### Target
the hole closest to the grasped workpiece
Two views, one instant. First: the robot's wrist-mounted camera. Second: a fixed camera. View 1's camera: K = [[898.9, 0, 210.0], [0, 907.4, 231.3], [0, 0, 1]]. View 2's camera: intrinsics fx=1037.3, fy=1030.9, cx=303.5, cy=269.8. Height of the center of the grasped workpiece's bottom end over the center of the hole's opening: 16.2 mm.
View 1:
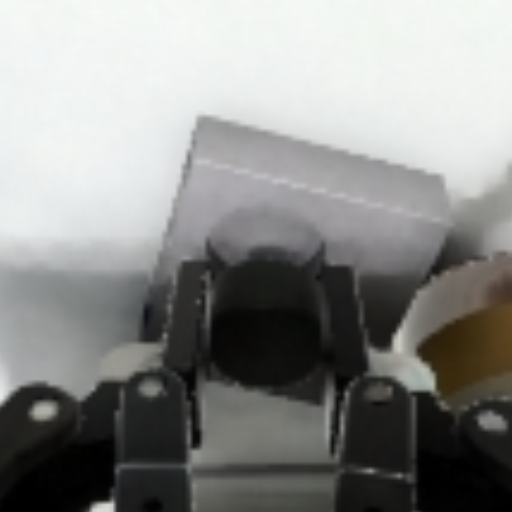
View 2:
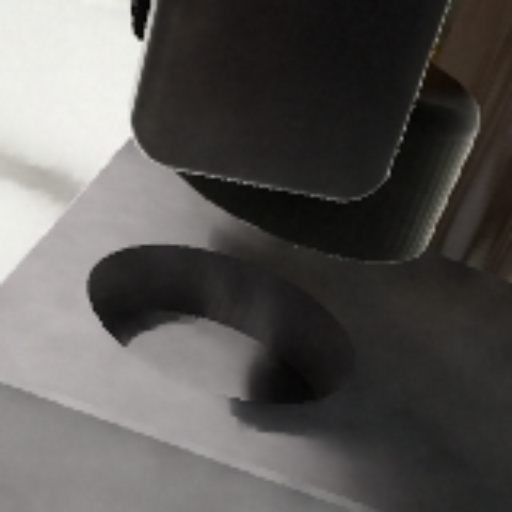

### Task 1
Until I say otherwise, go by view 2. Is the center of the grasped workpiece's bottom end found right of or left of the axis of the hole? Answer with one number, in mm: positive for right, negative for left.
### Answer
2.0
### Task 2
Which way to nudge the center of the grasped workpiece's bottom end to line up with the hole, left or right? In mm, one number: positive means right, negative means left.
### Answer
-2.0
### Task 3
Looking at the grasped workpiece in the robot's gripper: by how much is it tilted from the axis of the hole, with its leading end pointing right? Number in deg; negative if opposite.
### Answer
-1.8
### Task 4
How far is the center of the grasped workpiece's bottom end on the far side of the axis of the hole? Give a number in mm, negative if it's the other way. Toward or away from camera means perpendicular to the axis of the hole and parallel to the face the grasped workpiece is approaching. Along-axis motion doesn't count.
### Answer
1.0
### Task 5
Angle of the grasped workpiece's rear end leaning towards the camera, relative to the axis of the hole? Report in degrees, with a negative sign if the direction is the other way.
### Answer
-0.9
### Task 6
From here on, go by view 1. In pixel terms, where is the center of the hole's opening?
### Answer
[264, 253]
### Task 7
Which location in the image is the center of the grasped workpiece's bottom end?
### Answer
[265, 304]
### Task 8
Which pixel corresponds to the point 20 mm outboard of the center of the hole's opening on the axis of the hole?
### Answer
[263, 308]
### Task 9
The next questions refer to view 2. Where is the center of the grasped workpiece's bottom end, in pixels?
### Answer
[295, 188]
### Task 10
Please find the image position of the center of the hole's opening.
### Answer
[225, 316]
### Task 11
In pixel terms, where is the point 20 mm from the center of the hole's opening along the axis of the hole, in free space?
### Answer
[288, 150]
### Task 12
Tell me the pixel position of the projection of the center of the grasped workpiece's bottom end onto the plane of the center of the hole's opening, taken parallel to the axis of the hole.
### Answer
[244, 319]
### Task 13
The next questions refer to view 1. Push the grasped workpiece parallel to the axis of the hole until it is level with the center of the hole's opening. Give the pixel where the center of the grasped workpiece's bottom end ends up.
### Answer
[266, 260]
